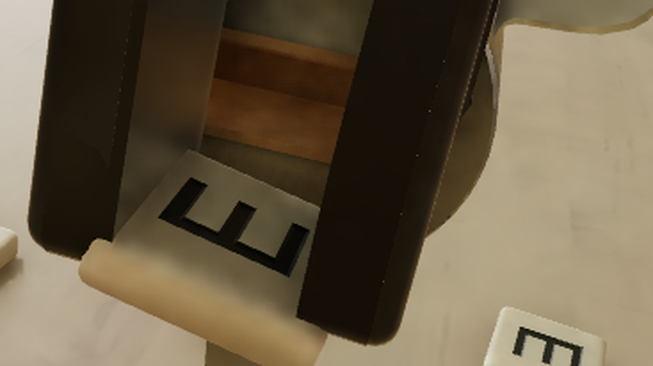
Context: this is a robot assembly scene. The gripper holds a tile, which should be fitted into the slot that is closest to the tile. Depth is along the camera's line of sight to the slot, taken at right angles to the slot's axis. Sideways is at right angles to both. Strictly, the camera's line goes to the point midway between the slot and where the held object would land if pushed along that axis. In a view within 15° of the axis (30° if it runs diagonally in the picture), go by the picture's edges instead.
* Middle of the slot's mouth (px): (293, 100)
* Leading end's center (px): (261, 200)
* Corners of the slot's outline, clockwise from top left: (183, 30), (420, 82), (402, 169), (174, 116)
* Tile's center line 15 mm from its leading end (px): (212, 282)
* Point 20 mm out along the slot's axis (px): (239, 194)
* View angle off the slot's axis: 27°
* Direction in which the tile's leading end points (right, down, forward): [0.18, -0.29, 0.94]
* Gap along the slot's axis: 14 mm
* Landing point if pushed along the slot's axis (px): (295, 134)
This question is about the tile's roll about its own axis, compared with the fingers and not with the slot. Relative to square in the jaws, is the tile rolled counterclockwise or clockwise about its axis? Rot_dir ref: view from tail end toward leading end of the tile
Clockwise
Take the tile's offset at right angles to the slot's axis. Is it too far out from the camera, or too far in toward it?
Too far out from the camera, 3 mm.
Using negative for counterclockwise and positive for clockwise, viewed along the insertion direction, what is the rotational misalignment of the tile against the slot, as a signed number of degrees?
+12°
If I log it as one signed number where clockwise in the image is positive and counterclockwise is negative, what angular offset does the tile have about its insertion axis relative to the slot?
12°
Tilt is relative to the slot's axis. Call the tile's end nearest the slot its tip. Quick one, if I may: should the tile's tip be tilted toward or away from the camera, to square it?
Toward
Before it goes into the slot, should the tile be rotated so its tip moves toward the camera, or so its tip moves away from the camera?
It should be rotated so its tip moves toward the camera.
